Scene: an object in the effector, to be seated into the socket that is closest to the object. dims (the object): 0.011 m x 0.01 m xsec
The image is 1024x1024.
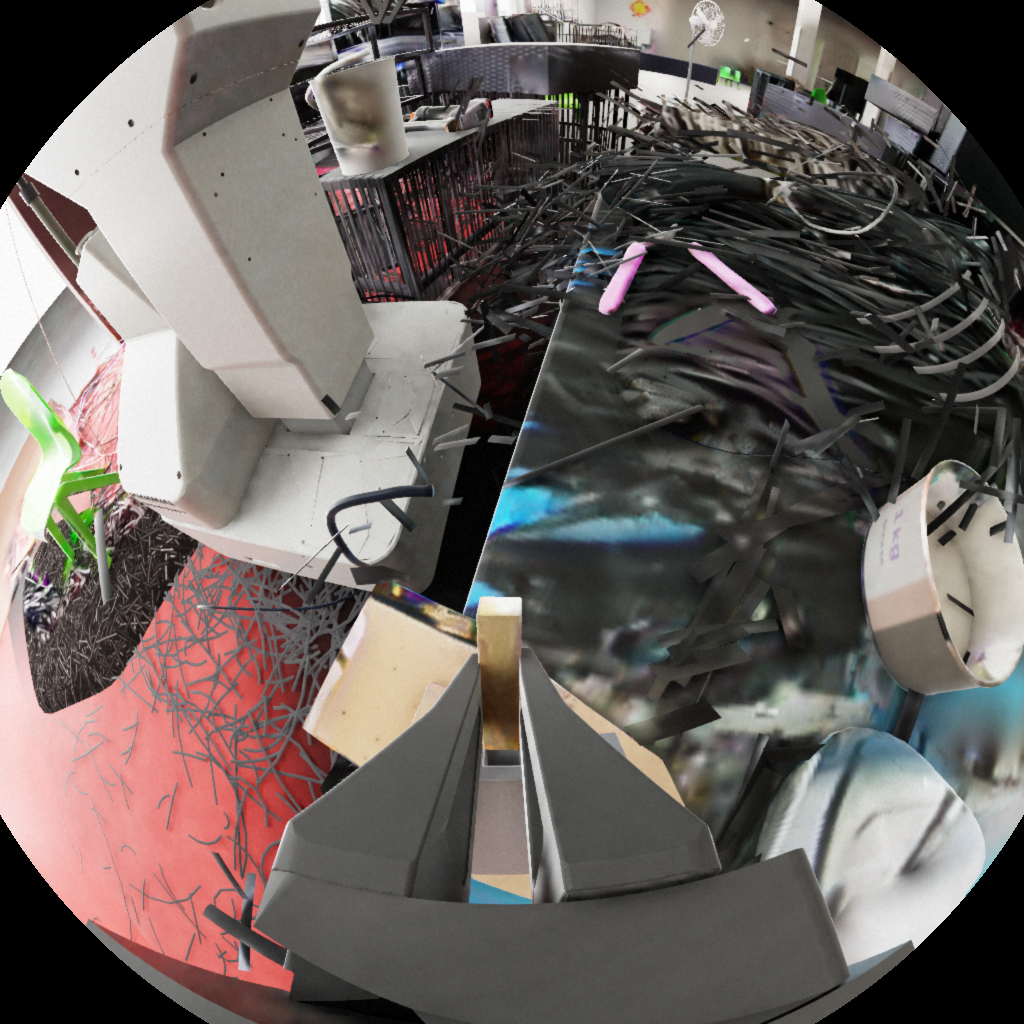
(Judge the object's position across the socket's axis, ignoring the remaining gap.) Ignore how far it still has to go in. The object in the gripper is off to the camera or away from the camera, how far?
To the camera, 2 mm.
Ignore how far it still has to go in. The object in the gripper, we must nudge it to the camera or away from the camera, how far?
Away from the camera, 2 mm.
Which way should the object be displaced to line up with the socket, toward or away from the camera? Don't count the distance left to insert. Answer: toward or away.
away
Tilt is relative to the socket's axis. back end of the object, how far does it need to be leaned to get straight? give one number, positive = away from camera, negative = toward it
+12°
